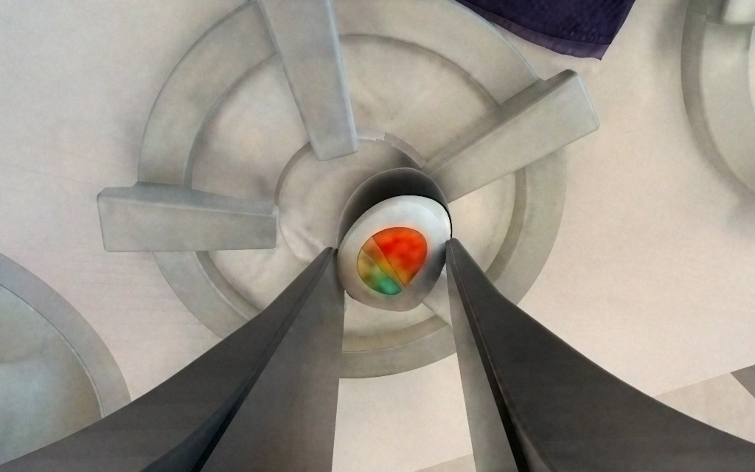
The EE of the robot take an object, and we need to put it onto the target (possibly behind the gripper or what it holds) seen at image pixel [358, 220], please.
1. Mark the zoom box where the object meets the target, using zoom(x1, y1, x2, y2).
zoom(260, 30, 610, 380)
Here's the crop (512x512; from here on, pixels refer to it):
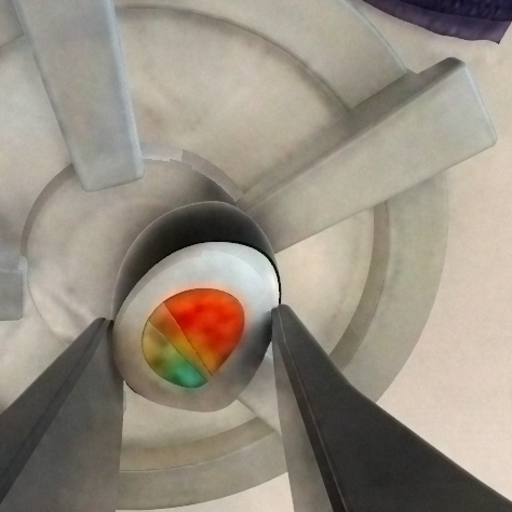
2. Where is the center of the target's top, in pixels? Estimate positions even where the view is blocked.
(143, 278)
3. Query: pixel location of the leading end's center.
(193, 286)
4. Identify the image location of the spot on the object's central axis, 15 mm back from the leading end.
(199, 316)
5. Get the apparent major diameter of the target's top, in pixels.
174
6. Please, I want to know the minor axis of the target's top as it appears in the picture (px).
157
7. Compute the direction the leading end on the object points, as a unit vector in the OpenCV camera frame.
[-0.03, -0.36, 0.93]
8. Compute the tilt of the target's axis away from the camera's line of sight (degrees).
24
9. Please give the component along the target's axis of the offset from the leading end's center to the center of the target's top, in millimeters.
13.2
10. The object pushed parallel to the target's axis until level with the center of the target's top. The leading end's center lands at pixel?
(187, 258)
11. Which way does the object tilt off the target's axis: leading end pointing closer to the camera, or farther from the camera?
farther
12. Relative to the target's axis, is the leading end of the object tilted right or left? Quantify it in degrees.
1° right
